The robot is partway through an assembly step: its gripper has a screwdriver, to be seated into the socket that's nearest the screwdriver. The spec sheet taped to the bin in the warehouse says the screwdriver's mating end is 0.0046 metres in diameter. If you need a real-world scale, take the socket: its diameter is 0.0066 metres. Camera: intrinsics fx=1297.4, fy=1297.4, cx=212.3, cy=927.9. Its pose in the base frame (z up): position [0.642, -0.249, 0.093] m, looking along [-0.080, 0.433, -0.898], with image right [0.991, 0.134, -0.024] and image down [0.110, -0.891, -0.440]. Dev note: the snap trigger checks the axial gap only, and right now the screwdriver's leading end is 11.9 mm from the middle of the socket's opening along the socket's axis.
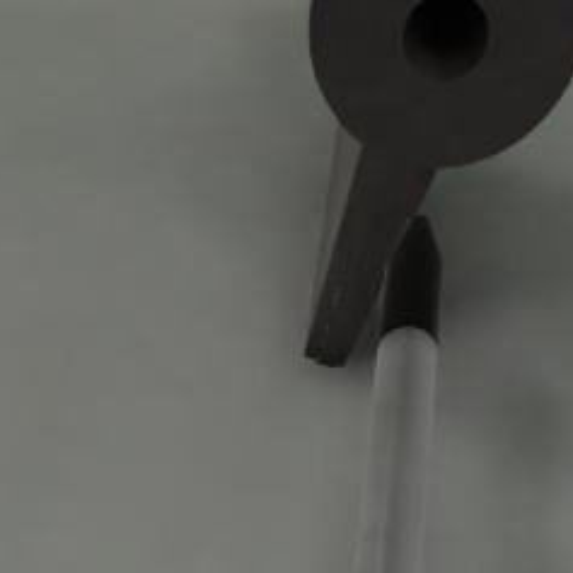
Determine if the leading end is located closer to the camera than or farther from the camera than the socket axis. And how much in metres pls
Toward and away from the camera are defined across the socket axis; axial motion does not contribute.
Farther, 0.0071 m
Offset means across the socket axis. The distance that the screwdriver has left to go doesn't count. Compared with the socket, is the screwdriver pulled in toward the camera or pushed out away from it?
Pushed out
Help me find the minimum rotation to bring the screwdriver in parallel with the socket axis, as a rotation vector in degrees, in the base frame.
[1, 0, 0]
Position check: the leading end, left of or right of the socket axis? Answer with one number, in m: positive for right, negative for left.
-0.0007
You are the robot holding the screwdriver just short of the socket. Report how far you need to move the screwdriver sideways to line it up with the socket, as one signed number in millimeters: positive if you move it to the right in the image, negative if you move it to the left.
+0.7 mm
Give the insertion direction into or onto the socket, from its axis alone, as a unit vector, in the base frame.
[0.00, 1.00, 0.00]
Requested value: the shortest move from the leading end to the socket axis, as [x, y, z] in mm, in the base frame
[0.5, 0.0, 7.2]
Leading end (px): x=419, y=222
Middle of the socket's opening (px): x=445, y=37
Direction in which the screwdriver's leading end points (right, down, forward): [0.13, -0.89, 0.44]
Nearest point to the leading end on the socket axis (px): x=436, y=132
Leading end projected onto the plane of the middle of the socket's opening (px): x=428, y=127
